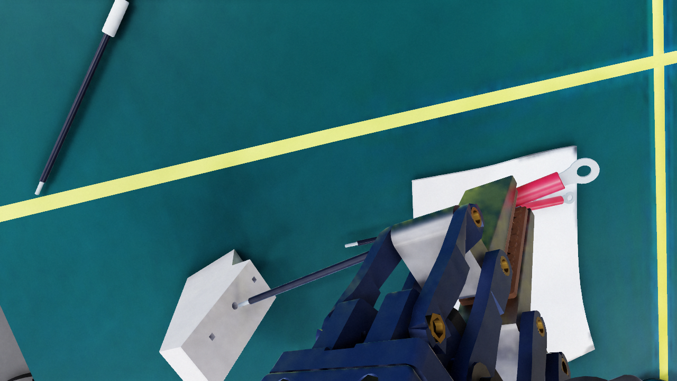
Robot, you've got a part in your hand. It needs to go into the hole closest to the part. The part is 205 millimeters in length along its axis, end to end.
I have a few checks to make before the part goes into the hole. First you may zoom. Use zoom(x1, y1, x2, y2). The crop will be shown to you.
zoom(210, 250, 310, 350)
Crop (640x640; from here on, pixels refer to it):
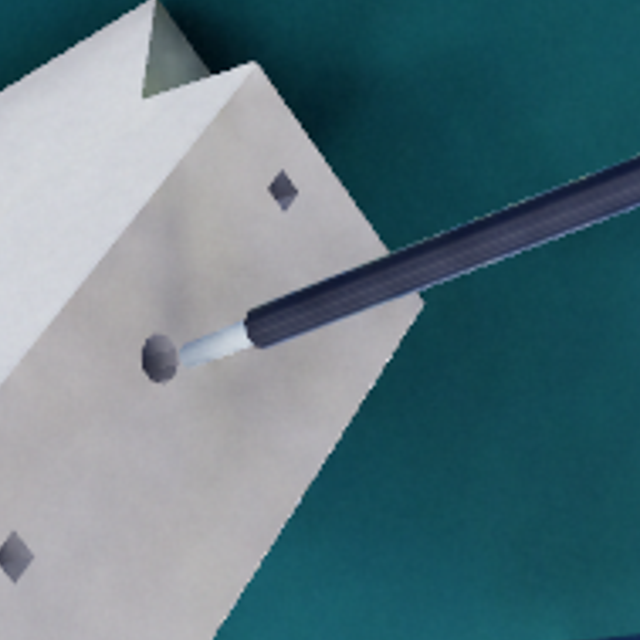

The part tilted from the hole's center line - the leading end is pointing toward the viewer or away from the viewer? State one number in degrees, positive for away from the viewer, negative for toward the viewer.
0

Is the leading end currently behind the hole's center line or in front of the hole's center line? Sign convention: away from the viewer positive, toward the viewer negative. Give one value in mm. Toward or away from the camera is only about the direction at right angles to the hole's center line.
+1.6

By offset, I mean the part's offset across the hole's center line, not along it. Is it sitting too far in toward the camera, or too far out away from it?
Too far out away from it

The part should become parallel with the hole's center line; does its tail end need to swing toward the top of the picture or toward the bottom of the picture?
down

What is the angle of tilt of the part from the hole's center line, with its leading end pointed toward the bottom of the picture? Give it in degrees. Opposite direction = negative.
+4

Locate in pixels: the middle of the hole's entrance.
(159, 358)

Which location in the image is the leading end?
(188, 356)

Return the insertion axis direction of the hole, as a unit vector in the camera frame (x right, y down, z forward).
[-0.82, 0.33, 0.47]

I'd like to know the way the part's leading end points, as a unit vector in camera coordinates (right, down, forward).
[-0.80, 0.39, 0.46]

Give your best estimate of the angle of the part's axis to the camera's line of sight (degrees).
45 deg

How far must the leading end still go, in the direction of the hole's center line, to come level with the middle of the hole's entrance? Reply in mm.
2.1 mm

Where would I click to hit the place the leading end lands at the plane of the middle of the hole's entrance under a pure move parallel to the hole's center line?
(173, 360)

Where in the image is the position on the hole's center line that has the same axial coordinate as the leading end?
(175, 354)

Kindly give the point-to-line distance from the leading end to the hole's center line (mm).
1.7 mm
